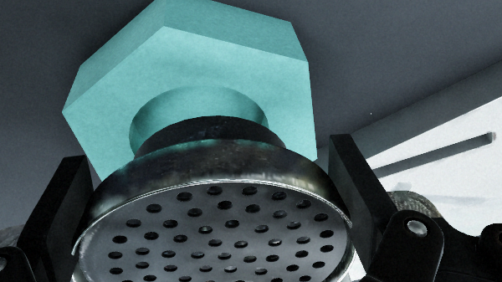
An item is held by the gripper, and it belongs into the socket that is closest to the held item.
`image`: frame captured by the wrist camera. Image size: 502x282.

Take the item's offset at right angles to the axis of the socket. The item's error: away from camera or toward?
Toward the camera.
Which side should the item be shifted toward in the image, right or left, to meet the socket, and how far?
Left, 4.4 mm
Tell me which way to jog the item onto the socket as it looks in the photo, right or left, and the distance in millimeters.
Left, 4.4 millimeters
